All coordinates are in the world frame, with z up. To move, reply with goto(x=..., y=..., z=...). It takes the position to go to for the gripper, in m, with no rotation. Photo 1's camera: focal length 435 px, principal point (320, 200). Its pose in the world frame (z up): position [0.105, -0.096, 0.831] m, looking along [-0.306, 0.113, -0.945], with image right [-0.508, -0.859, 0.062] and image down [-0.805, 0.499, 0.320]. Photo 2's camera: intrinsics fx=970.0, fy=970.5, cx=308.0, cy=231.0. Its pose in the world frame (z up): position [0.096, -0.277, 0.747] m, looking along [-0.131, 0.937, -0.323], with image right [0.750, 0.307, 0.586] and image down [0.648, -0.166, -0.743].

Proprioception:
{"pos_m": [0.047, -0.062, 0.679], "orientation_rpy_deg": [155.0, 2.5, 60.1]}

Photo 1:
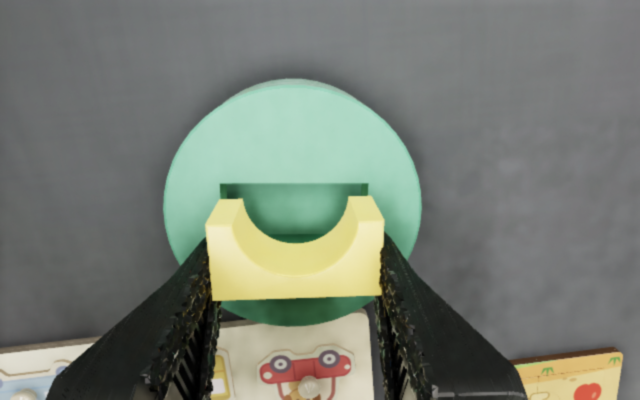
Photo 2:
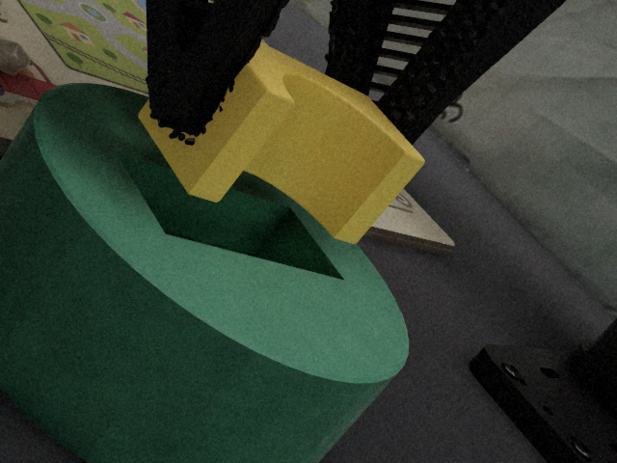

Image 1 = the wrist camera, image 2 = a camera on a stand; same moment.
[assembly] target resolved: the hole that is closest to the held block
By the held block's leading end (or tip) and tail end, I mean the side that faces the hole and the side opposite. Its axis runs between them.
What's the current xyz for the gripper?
[0.047, -0.062, 0.679]
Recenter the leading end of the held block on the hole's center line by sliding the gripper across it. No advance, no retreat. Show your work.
Now at [0.047, -0.062, 0.679]
Move by [0.002, 0.000, 0.000]
x: 0.047 + 0.002 = 0.049
y: -0.062 + 0.000 = -0.062
z: 0.679 + 0.000 = 0.679
Answer: goto(x=0.049, y=-0.062, z=0.679)
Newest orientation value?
[155.0, 2.5, 60.1]
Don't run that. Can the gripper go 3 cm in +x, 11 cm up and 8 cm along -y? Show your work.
Now at [0.047, -0.062, 0.679]
Move by [0.030, -0.080, 0.110]
x: 0.047 + 0.030 = 0.077
y: -0.062 - 0.080 = -0.142
z: 0.679 + 0.110 = 0.789
Answer: goto(x=0.077, y=-0.142, z=0.789)
